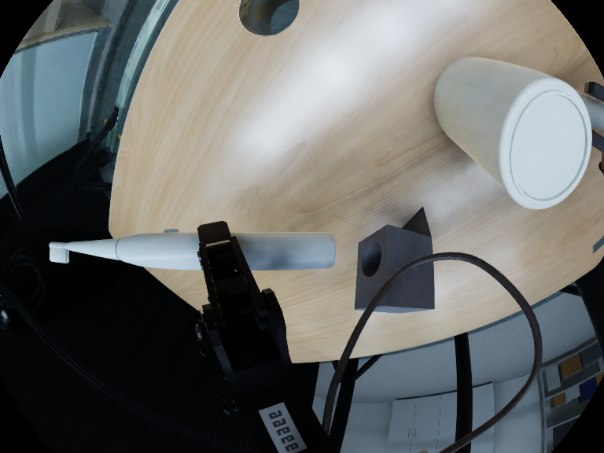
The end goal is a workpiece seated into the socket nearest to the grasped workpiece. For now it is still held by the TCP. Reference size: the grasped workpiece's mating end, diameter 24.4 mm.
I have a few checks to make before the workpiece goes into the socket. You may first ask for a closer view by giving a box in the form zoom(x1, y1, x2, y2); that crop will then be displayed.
zoom(190, 120, 440, 370)
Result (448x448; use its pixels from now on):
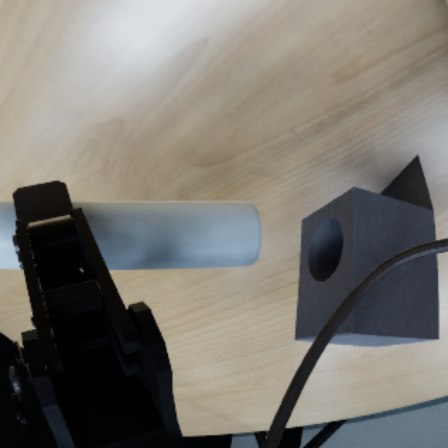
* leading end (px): (251, 233)
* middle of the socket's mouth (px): (324, 249)
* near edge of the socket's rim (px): (341, 253)
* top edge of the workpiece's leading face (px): (251, 201)
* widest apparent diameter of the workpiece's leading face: 64 px
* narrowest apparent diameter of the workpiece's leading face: 22 px
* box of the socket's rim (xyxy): [308, 217, 343, 281]
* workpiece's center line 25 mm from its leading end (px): (185, 234)
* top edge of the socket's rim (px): (331, 217)
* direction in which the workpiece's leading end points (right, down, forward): [0.98, 0.00, 0.22]
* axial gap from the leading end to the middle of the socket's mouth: 33 mm
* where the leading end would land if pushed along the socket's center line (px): (326, 249)
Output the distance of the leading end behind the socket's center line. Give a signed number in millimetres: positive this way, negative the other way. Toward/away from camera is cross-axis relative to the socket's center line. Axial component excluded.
-1
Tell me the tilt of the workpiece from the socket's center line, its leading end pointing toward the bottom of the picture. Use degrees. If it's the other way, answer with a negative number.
-13
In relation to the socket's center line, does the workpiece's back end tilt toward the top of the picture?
no
